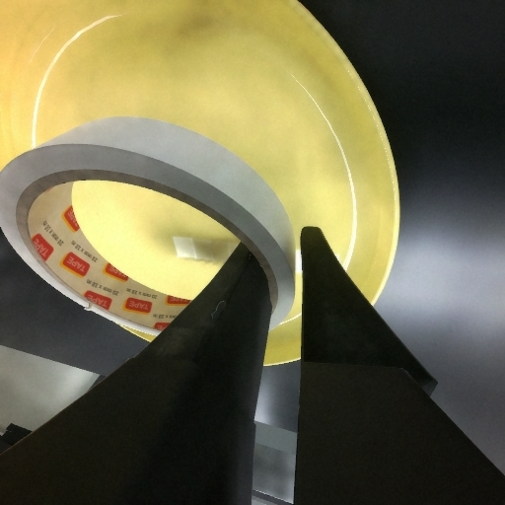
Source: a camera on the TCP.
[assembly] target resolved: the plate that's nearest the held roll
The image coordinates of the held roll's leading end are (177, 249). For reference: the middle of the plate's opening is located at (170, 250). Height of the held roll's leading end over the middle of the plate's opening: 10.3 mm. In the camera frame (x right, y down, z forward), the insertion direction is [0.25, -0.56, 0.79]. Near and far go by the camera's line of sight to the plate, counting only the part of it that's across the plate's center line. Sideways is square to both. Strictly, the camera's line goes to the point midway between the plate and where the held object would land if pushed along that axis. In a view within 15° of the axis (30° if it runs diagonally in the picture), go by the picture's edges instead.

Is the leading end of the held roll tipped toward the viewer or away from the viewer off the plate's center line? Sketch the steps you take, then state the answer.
Leading end at (177, 249)
20 mm back along its center line: (155, 291)
If it were straight, that would be at (145, 282)
The difference has a component of 2.1 px away from the viewer
At about 1.78 px/mm, that's 2.1 / 1.78 = 1.2 mm
Its tail end leans asin(1.2 / 20) = 3° that way, so its leading end points toward the viewer
=> toward

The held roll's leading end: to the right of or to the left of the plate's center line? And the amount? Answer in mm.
right, 1.6 mm

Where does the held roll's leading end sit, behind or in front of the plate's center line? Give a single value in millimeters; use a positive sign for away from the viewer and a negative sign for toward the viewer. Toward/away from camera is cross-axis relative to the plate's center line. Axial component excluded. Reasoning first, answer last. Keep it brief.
Leading end at (177, 249), plate at (170, 250)
Gap along the axis ≈ 10.3 mm
Pushed straight in, it lands at (189, 235)
Its miss has a component of 23.7 px toward the viewer
Scale that way ≈ 1.59 px/mm
Offset = 23.7 / 1.59 = 14.9 mm
=> -14.9
